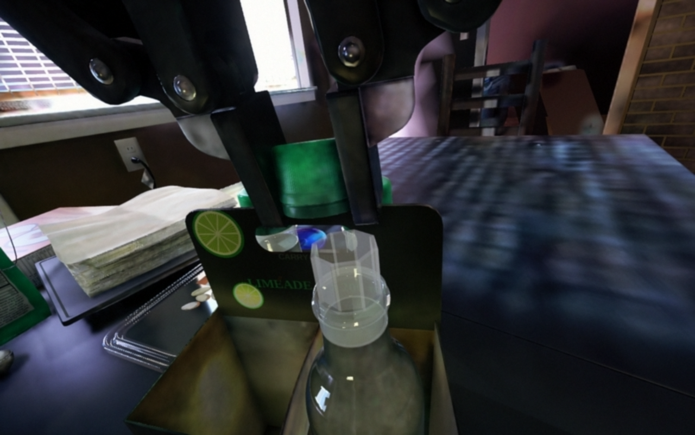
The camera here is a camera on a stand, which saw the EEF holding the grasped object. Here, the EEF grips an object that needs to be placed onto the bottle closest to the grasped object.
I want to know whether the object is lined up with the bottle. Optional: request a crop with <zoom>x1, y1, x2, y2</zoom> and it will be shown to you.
<zoom>260, 70, 480, 290</zoom>
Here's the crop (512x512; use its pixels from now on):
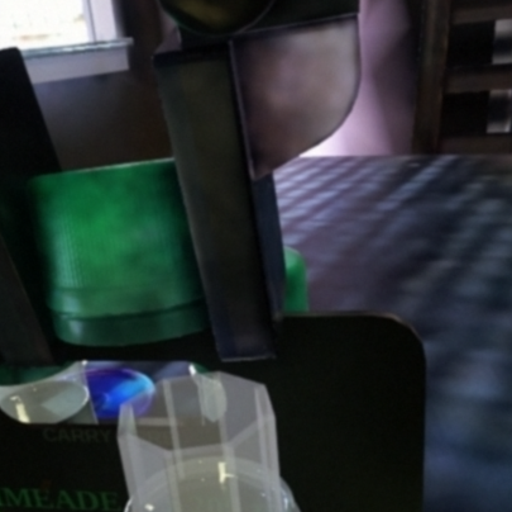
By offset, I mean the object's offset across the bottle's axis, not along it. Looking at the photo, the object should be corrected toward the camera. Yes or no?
Yes
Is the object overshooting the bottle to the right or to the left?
left
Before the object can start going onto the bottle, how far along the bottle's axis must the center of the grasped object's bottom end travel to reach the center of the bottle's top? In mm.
8.7 mm
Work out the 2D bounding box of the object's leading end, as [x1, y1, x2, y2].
[55, 294, 236, 346]
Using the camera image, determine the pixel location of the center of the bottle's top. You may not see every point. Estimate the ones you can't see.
(193, 409)
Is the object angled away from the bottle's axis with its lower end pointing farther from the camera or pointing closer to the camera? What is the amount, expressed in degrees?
Closer, 8°
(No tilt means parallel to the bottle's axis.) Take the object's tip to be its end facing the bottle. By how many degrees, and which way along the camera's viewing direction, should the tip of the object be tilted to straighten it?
8° away from the camera
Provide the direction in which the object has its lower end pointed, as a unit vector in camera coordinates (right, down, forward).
[0.12, 0.95, 0.30]
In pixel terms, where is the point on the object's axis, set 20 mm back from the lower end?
(123, 170)
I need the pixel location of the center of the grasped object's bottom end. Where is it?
(146, 317)
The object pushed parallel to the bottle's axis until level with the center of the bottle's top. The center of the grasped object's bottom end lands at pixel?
(155, 372)
